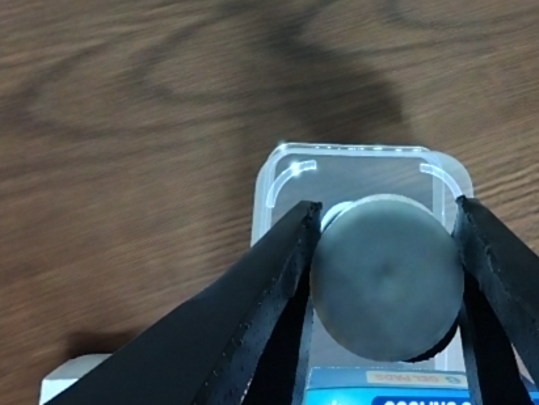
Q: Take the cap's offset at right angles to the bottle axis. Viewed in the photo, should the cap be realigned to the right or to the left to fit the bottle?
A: Right

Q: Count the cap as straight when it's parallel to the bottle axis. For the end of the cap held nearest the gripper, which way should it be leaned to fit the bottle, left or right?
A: right

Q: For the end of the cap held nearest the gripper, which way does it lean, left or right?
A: left

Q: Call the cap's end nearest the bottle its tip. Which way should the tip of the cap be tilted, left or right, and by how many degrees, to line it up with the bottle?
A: Left, 8 degrees

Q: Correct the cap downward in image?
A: Yes
